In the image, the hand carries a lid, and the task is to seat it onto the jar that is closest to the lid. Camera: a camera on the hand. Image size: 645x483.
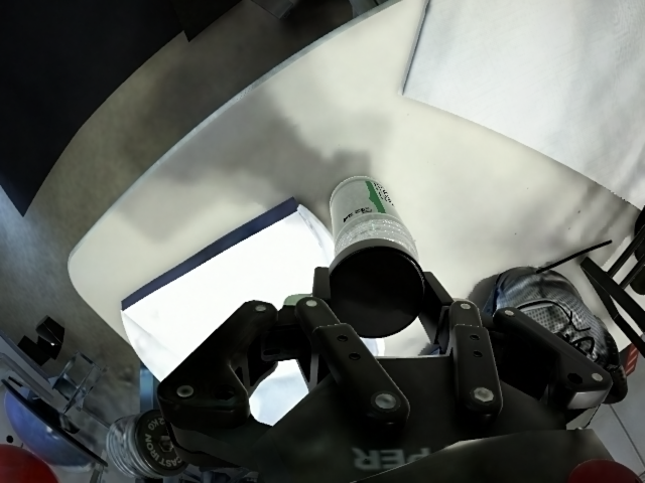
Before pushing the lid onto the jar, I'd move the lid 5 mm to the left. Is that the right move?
Not yet. That move goes the wrong way. Swing the lid's tail end 11° away from the viewer, pivoting on its leading end. Shift the lid 5 mm to the right. Then guide it straight on.
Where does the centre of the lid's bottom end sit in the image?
x=373, y=284
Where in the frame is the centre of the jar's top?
x=380, y=273
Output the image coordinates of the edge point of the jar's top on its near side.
x=371, y=238
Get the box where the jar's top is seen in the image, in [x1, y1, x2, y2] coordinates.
[340, 237, 419, 304]
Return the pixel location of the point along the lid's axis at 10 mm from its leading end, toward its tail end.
x=376, y=293
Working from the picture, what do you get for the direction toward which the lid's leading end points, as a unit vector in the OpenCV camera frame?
[0.02, -0.29, 0.96]
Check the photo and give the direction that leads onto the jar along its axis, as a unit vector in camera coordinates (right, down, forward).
[-0.01, -0.47, 0.88]
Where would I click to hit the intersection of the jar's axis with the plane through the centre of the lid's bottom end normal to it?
x=383, y=282
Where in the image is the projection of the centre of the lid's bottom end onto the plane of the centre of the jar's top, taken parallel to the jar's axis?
x=371, y=275
